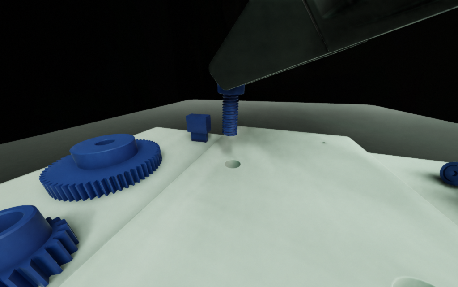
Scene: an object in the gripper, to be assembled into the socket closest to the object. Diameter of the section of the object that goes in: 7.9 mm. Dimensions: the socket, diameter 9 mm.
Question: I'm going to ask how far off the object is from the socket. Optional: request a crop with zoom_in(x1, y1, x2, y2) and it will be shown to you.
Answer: zoom_in(170, 70, 280, 180)
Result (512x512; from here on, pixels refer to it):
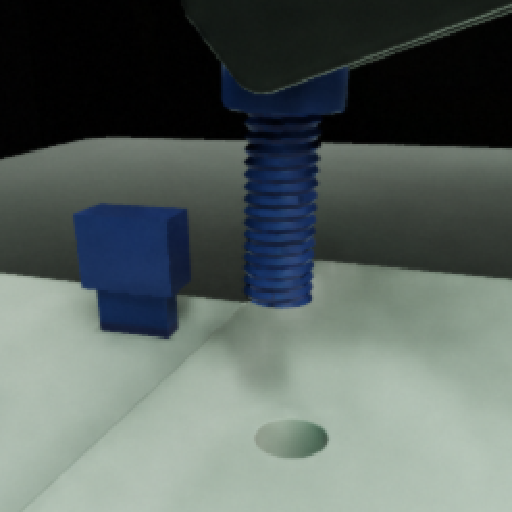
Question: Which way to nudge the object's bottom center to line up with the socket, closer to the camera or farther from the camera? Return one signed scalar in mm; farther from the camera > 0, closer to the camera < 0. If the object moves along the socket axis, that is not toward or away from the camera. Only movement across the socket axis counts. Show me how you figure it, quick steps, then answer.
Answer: Bottom at [277, 296], socket at [291, 436]
Gap along the axis ≈ 18.7 mm
Pushed straight in, it lands at [277, 438]
Its miss has a component of 2.0 px closer to the camera
Scale that way ≈ 4.31 px/mm
Offset = 2.0 / 4.31 = 0.5 mm
Final answer: 0.5
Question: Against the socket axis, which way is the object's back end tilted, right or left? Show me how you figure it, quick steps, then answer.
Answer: Bottom at [277, 296]
20 mm back along its center line: [283, 108]
If it were straight, that would be at [277, 107]
The difference has a component of 5.7 px right
At about 9.95 px/mm, that's 5.7 / 9.95 = 0.6 mm
Its back end leans asin(0.6 / 20) = 2° that way, so its bottom points left
Final answer: right
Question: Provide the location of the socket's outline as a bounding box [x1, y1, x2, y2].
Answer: [255, 418, 327, 457]
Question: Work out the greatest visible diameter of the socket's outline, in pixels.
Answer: 72 px
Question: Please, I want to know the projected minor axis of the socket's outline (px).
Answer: 38 px
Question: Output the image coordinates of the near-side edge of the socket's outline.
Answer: [291, 457]
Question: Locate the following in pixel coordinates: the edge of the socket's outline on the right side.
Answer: [327, 437]
